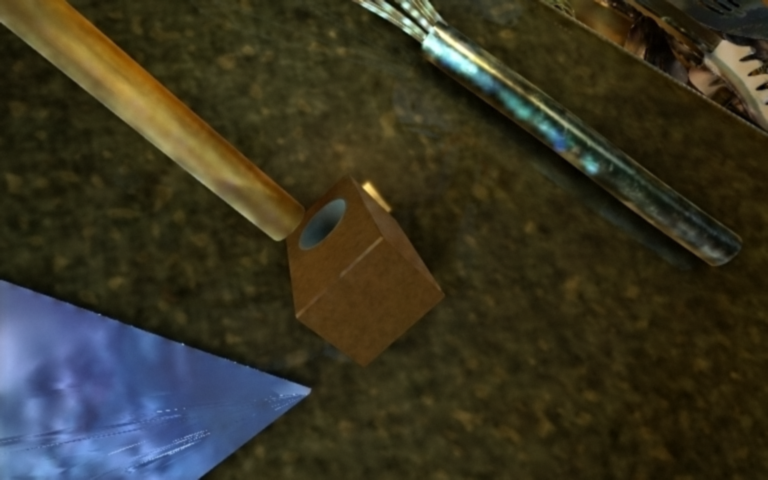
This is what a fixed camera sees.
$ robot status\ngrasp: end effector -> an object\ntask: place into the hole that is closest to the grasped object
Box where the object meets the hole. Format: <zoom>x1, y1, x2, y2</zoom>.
<zoom>150, 80, 410, 340</zoom>
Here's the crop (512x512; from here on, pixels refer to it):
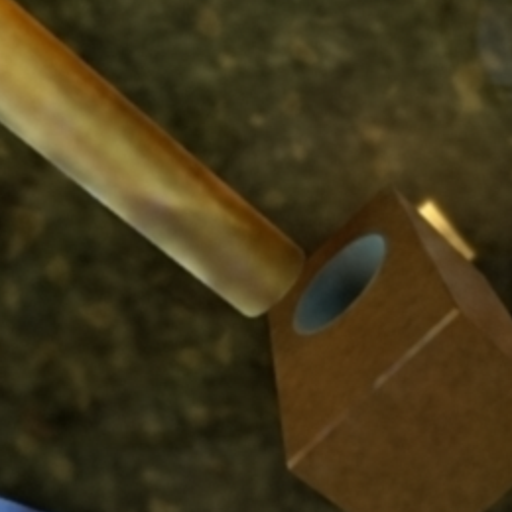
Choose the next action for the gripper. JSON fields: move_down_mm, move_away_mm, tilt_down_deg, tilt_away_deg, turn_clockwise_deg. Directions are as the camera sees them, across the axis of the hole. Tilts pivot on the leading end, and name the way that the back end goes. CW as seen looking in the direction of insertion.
{"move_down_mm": -6.5, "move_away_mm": -4.5, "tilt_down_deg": -1, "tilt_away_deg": 1, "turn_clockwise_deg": 0}
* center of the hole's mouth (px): (339, 282)
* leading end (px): (280, 287)
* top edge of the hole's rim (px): (380, 235)
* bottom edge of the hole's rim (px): (298, 328)
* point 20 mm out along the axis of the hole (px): (240, 194)
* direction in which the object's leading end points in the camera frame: [0.64, 0.59, 0.49]
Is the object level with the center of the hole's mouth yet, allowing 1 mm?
no
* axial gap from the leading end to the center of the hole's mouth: 4.9 mm
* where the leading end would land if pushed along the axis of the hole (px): (303, 307)
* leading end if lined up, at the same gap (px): (316, 261)
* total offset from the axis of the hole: 7.9 mm
